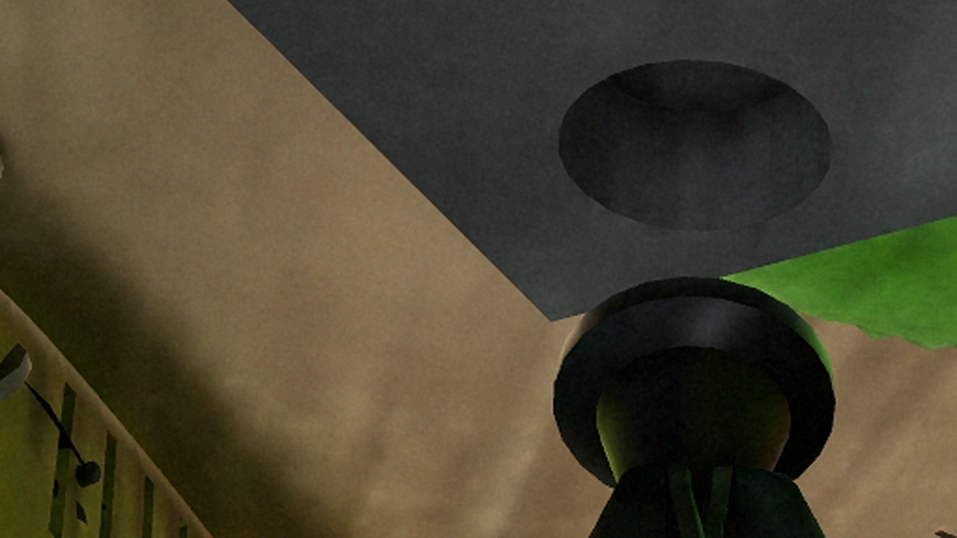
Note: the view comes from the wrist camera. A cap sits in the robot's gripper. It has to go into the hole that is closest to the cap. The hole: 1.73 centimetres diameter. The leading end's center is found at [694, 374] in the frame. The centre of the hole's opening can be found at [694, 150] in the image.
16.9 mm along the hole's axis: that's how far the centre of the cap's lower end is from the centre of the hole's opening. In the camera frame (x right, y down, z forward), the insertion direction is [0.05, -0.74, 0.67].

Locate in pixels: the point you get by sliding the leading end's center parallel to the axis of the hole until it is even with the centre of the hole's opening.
[703, 143]
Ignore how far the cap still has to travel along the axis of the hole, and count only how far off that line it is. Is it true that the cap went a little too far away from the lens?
No
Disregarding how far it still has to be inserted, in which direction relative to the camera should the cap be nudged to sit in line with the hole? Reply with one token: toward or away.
away
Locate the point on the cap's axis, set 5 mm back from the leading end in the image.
[692, 436]
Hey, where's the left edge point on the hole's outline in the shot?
[557, 144]
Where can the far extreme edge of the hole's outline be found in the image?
[691, 231]
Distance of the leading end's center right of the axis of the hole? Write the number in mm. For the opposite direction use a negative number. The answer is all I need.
0.6
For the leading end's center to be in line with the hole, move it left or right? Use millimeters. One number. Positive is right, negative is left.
-0.6
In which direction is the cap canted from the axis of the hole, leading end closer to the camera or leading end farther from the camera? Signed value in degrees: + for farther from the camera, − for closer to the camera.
17
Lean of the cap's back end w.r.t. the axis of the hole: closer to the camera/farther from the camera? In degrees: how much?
closer, 17°
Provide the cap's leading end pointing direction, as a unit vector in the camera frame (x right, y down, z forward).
[0.04, -0.51, 0.86]
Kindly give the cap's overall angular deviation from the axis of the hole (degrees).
17°
